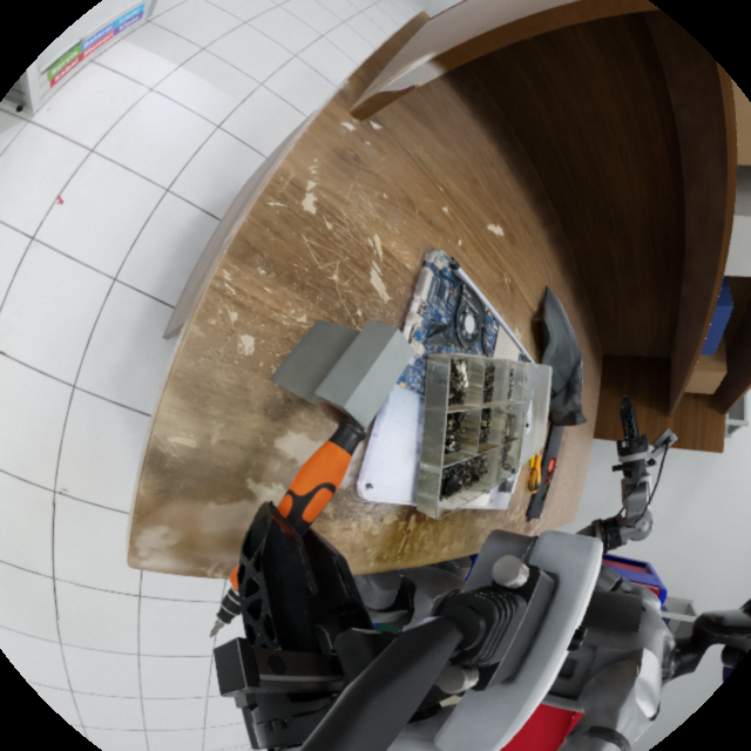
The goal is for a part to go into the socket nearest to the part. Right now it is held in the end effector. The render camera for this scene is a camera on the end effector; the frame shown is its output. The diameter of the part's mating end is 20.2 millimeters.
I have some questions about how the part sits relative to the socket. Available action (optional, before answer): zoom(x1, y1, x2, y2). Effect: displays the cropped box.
zoom(270, 380, 490, 600)
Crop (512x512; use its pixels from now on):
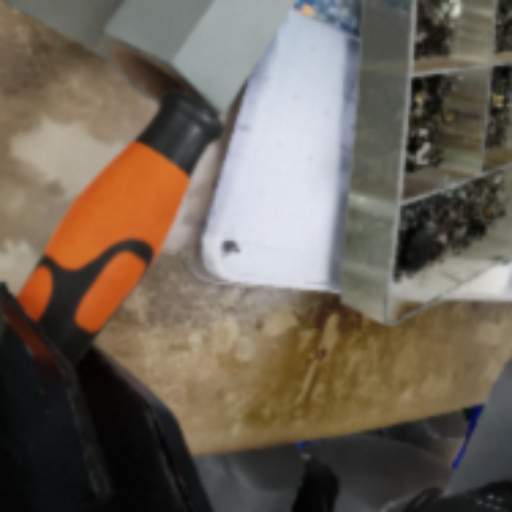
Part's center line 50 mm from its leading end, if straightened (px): [65, 305]
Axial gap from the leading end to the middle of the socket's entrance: 0.002 m
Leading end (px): [197, 106]
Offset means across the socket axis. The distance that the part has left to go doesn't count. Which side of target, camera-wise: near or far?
Near.
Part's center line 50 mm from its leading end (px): [64, 304]
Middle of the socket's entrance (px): [155, 81]
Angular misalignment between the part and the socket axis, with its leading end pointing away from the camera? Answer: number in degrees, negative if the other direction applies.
-1
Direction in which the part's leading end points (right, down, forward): [0.52, -0.75, 0.40]
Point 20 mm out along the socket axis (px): [106, 153]
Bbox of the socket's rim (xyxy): [115, 51, 197, 111]
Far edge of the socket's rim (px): [150, 92]
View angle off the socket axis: 75°
